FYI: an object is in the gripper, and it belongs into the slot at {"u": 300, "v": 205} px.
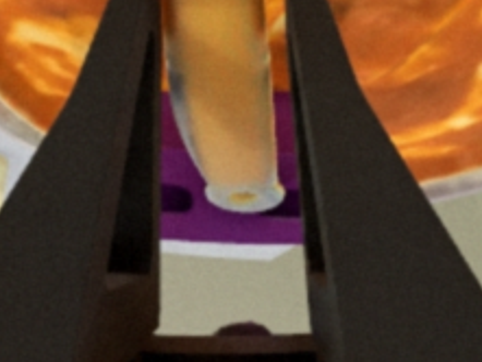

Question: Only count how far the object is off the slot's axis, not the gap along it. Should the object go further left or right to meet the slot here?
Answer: right

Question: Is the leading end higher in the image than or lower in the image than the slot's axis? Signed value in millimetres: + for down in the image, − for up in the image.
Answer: 0.4

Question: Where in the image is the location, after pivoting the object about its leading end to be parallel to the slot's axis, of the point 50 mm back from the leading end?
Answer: (259, 215)

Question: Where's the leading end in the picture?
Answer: (247, 207)

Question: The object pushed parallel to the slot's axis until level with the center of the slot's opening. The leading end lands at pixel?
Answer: (246, 207)

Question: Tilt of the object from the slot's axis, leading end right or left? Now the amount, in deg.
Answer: Right, 6°

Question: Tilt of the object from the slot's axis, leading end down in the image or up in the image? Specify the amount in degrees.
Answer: Down, 26°

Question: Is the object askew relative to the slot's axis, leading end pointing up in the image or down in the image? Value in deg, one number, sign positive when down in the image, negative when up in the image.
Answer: 26

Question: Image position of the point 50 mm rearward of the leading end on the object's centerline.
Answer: (233, 122)
